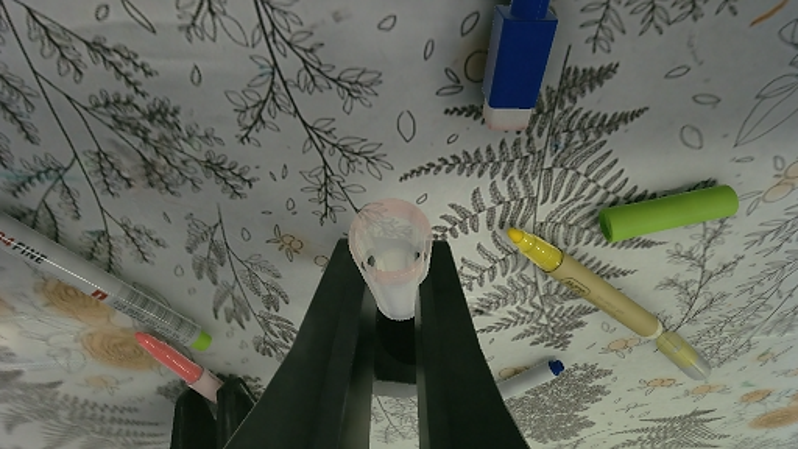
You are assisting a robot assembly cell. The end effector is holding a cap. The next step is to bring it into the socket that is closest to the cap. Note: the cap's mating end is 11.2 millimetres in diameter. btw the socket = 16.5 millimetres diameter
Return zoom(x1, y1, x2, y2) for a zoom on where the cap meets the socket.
zoom(300, 200, 500, 400)
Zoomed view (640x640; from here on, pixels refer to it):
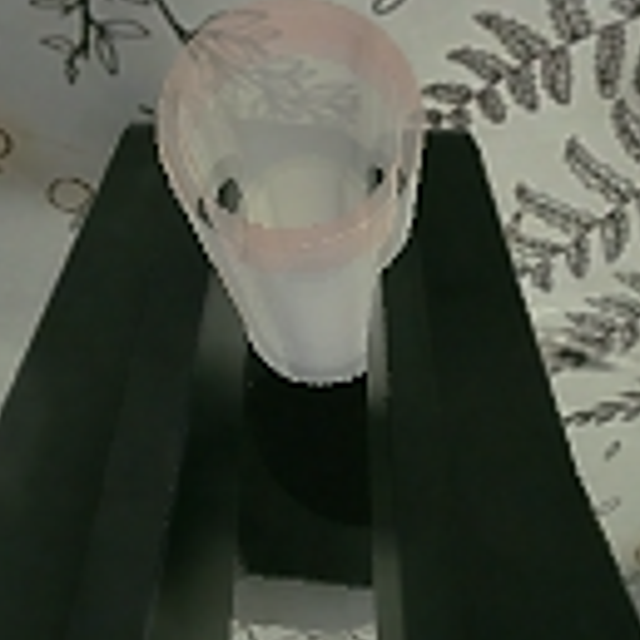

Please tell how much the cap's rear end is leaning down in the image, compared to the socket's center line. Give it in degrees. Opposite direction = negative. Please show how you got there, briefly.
Leading end at x=320, y=306
30 mm back along its center line: x=301, y=189
If it were straight, that would be at x=425, y=146
The difference has a component of 45.2 px down in the image
At about 18.46 px/mm, that's 45.2 / 18.46 = 2.4 mm
Its rear end leans asin(2.4 / 30) = 5° that way, so its leading end points up in the image
Answer: 5

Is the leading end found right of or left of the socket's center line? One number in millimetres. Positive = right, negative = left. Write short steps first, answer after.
Leading end at x=320, y=306, socket at x=365, y=404
Gap along the axis ≈ 1.5 mm
Pushed straight in, it lands at x=317, y=311
Its miss has a component of 47.5 px left
Scale that way ≈ 13.85 px/mm
Offset = 47.5 / 13.85 = 3.4 mm
Answer: -3.4

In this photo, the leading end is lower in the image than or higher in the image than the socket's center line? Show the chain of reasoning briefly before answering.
Leading end at x=320, y=306, socket at x=365, y=404
Gap along the axis ≈ 1.5 mm
Pushed straight in, it lands at x=317, y=311
Its miss has a component of 90.5 px up in the image
Scale that way ≈ 13.98 px/mm
Offset = 90.5 / 13.98 = 6.5 mm
Answer: Higher

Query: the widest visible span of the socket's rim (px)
241 px

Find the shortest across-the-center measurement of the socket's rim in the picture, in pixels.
226 px

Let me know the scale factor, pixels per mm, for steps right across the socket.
14.0

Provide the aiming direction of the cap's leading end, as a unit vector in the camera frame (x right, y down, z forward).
[0.03, 0.35, 0.94]
